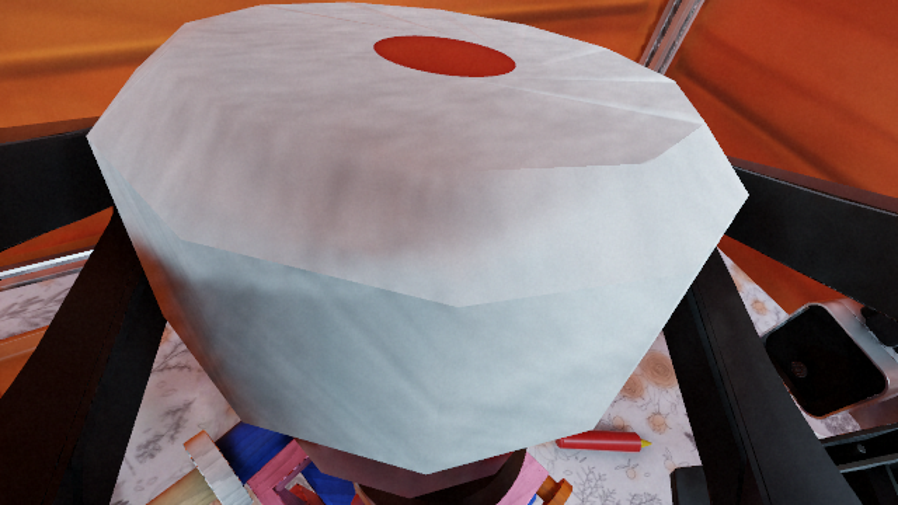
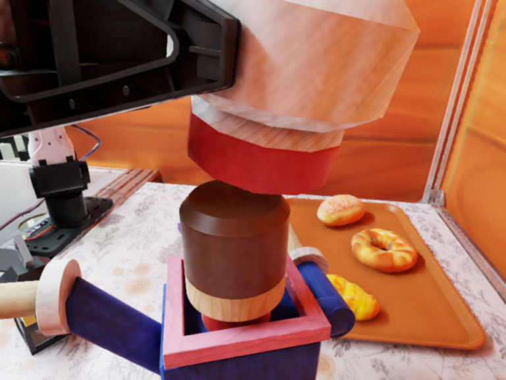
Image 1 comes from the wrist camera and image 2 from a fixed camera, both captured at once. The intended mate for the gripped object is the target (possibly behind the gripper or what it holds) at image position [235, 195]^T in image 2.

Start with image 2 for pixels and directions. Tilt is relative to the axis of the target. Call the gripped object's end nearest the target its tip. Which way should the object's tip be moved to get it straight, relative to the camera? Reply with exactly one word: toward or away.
toward

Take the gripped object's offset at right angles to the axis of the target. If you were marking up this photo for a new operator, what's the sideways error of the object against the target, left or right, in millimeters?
Right, 9.5 mm

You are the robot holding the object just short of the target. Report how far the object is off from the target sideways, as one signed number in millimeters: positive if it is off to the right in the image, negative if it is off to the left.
+9.5 mm

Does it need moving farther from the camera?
No.

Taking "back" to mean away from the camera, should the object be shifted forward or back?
forward

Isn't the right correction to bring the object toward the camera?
Yes

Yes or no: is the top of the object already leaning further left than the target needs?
no

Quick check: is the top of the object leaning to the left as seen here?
No.
